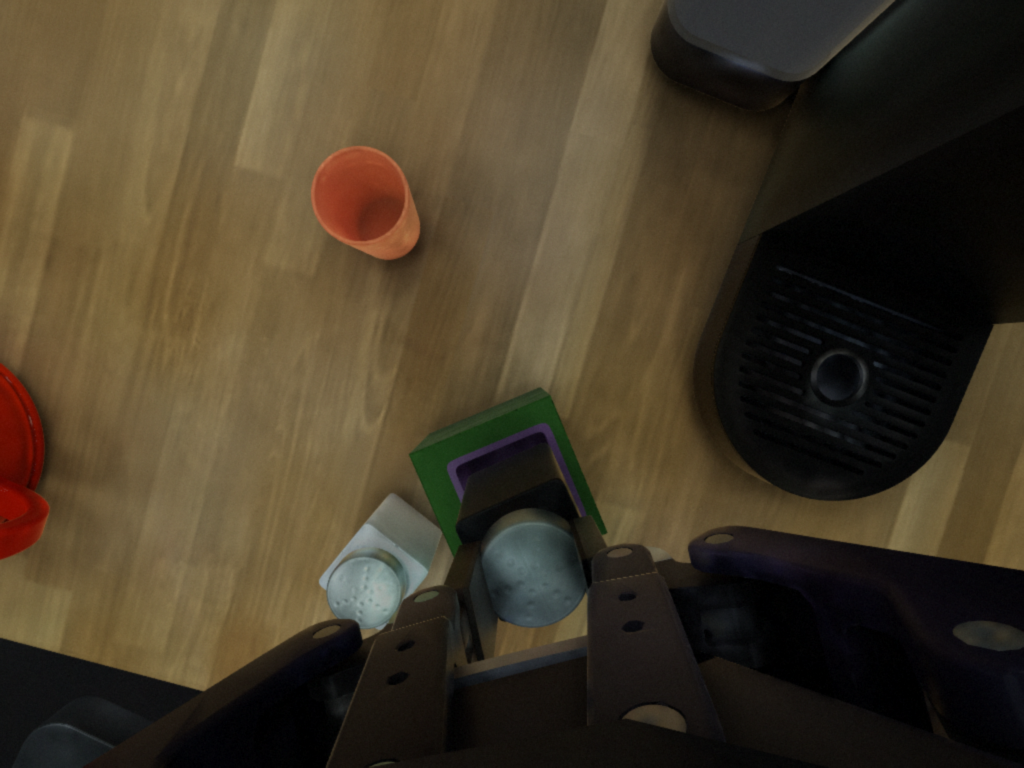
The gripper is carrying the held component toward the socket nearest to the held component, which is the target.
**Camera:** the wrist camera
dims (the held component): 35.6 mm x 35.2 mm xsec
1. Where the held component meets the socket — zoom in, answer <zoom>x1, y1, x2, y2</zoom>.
<zoom>400, 380, 650, 630</zoom>
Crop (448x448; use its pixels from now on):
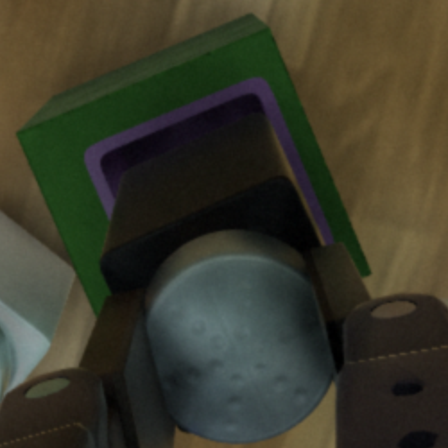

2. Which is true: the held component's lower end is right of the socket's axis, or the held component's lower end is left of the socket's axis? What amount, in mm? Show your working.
Leading end at [222, 209], socket at [209, 201]
Gap along the axis ≈ 7.9 mm
Pushed straight in, it lands at [221, 200]
Its miss has a component of 11.6 px right
Scale that way ≈ 4.3 px/mm
Offset = 11.6 / 4.3 = 2.7 mm
=> 2.7 mm right

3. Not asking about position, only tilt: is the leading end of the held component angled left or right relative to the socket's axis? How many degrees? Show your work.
Leading end at [222, 209]
50 mm back along its center line: [233, 307]
If it were straight, that would be at [234, 292]
The difference has a component of 2.8 px left
At about 5.95 px/mm, that's 2.8 / 5.95 = 0.5 mm
Its back end leans asin(0.5 / 50) = 1° that way, so its leading end points right
=> 1° right

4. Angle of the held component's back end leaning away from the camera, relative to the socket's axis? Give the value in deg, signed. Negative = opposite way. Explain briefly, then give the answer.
If it were straight, the held component would be seen about 16° from end-on
It's seen about 19° from end-on
Its back end leans 19 - 16 = 3° farther from the camera, so its leading end points closer to the camera
=> 3

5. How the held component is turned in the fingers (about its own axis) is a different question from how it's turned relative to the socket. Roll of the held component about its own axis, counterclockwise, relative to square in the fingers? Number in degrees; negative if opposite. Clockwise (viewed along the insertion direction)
11

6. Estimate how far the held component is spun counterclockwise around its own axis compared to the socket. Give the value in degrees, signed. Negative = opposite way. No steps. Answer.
2

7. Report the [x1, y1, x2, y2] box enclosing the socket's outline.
[95, 88, 323, 312]

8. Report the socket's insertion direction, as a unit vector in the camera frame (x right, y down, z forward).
[-0.02, -0.05, 1.00]

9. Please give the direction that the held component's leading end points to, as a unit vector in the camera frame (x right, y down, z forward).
[-0.01, -0.10, 0.99]
